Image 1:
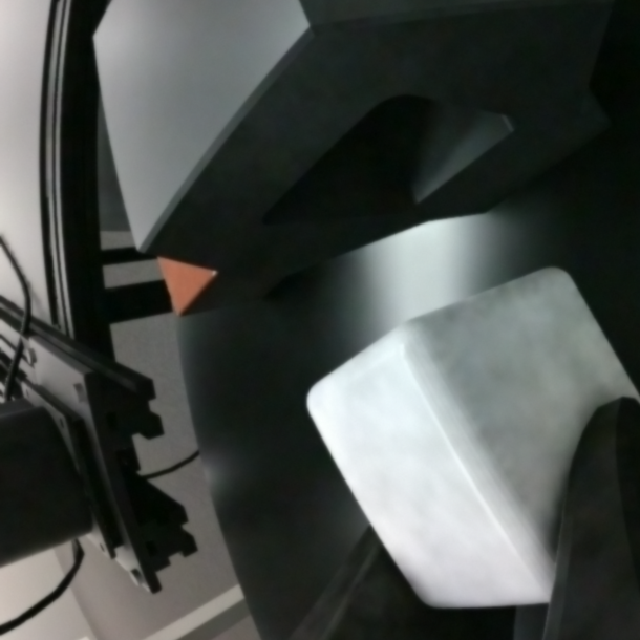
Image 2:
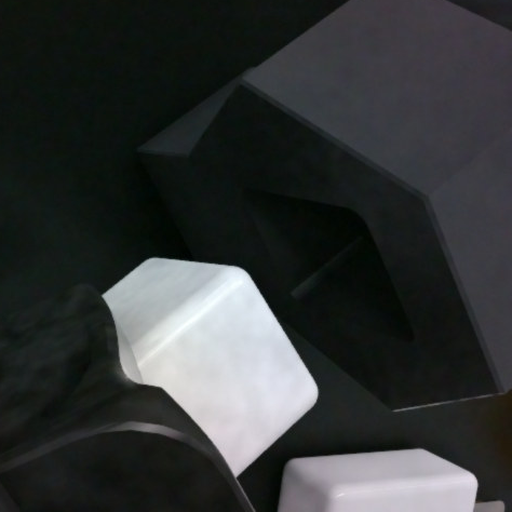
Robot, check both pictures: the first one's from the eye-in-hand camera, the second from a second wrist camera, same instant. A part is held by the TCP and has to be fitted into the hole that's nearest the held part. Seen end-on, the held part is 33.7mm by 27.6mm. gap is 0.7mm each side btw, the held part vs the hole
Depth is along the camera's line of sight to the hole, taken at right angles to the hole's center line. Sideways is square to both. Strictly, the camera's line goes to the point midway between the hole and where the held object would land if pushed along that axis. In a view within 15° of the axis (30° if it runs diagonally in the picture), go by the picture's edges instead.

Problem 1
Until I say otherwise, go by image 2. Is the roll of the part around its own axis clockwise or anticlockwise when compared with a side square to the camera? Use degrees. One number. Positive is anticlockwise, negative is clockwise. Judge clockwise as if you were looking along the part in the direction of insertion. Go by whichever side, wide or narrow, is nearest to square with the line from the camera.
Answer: -24

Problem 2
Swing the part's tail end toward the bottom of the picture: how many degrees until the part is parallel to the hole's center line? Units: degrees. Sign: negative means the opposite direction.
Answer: -1

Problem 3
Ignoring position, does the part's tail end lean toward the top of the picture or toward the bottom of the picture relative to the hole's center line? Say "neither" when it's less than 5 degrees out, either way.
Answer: neither

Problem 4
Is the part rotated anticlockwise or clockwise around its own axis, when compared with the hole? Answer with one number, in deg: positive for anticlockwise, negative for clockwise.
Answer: 9

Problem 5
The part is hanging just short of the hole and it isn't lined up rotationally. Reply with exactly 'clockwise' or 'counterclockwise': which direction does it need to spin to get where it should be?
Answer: clockwise

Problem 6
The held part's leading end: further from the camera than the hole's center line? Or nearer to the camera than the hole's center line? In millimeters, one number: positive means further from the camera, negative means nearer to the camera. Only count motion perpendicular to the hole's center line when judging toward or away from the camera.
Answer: -5.6

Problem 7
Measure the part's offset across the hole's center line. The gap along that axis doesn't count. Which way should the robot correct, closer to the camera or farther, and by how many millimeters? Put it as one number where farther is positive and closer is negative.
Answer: +5.6 mm

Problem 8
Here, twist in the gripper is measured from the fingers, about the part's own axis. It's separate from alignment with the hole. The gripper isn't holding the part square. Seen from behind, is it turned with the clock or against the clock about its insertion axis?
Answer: It's turned against the clock.

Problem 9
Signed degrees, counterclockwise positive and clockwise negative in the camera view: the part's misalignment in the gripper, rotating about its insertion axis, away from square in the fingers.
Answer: 8°

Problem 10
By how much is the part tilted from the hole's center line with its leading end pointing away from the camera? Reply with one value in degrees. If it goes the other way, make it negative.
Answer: 1
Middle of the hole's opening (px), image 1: x=400, y=167
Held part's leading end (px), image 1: x=433, y=325
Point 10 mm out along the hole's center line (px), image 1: x=430, y=227
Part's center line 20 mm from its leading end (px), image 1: x=506, y=453
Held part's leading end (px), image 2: x=235, y=318
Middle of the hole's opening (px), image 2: x=323, y=261
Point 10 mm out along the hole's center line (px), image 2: x=283, y=293
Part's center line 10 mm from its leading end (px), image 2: x=193, y=354
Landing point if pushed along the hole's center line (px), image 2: x=326, y=244
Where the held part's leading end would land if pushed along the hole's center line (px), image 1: x=363, y=185

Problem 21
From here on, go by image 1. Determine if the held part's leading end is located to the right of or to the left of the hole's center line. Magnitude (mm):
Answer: 6.0 mm left

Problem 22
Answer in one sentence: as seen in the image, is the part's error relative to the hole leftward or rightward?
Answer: Its error is leftward.

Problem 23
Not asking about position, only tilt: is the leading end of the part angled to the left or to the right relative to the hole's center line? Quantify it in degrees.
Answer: 0 degrees
